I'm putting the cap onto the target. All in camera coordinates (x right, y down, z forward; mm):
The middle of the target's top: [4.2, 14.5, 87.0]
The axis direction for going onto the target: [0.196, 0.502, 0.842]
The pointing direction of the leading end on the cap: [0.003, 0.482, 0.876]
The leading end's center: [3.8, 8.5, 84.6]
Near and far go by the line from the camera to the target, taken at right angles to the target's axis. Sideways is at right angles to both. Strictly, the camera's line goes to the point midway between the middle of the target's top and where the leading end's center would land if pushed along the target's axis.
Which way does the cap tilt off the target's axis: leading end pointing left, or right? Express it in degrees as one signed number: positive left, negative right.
10

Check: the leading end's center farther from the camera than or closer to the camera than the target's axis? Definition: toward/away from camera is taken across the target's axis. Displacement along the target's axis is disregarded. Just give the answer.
Farther

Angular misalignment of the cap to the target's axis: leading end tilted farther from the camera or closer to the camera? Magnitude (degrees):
Farther, 6°
